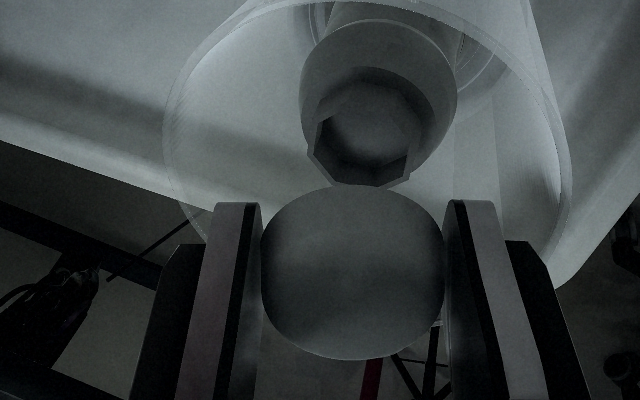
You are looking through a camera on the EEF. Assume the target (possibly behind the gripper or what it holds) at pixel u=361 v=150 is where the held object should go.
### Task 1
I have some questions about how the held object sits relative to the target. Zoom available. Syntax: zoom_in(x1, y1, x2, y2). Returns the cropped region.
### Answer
zoom_in(180, 0, 570, 390)
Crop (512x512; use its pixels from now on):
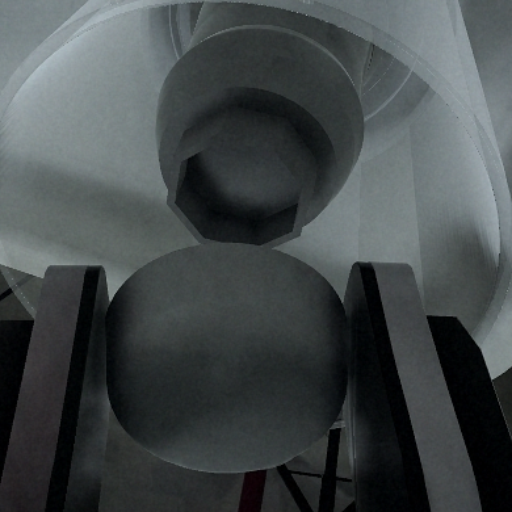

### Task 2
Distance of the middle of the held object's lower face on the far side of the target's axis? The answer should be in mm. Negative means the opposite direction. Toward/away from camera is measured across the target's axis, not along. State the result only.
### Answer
-5

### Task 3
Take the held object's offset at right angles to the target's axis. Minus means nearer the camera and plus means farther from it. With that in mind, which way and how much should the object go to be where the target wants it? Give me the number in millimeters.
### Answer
+5 mm

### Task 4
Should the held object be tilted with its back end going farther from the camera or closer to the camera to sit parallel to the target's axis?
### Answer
Farther

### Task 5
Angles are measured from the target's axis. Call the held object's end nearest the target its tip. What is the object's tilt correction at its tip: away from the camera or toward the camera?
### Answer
The tip needs 3° toward the camera.

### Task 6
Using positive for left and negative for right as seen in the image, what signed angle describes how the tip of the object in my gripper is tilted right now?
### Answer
11°

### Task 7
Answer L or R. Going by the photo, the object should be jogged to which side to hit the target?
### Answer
L

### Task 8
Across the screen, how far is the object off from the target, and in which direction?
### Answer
4 mm to the right
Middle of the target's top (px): (237, 196)
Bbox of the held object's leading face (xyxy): [104, 243, 347, 415]
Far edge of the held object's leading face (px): (203, 415)
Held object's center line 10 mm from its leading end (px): (226, 397)
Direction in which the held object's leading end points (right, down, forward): [0.02, -0.64, 0.77]
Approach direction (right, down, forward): [0.22, -0.64, 0.74]
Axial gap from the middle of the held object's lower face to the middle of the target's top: 36 mm
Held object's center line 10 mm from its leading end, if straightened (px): (209, 396)
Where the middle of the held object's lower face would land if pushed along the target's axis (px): (264, 180)
